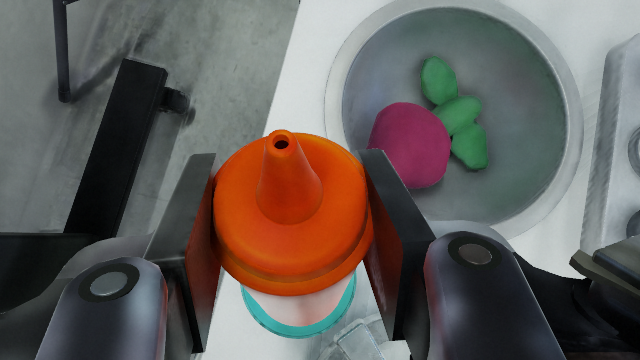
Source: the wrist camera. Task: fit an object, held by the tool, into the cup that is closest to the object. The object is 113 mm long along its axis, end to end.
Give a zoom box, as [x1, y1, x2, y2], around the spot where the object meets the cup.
[160, 50, 470, 360]
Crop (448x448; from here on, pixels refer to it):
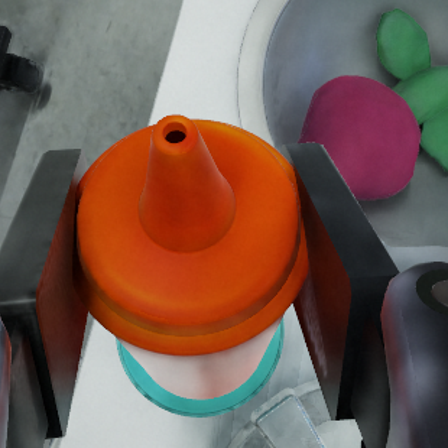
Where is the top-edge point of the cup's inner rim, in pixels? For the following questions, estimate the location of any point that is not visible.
(201, 248)
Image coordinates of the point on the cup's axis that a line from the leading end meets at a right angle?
(201, 332)
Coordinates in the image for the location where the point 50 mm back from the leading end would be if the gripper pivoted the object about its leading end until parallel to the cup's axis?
(204, 357)
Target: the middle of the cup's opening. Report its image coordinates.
(200, 329)
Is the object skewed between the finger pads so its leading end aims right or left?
right
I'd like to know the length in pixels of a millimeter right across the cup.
3.5
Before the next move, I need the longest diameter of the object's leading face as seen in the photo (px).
132 px
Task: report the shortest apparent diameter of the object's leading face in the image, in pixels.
129 px
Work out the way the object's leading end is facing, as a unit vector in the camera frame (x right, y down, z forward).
[-0.03, 0.40, 0.92]
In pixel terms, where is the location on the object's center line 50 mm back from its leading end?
(197, 287)
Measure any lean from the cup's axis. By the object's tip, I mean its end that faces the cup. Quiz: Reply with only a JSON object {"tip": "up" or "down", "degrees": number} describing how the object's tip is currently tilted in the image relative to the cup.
{"tip": "down", "degrees": 15}
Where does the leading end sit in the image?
(201, 331)
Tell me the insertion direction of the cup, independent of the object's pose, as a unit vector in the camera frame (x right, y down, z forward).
[-0.06, 0.14, 0.99]
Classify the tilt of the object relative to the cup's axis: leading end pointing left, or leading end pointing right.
right
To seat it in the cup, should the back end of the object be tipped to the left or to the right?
right
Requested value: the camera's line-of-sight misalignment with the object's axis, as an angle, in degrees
10°
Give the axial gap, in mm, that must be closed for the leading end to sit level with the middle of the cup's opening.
Unclear from nearly end-on: probably 0 to 15 mm. A look from the side would help.
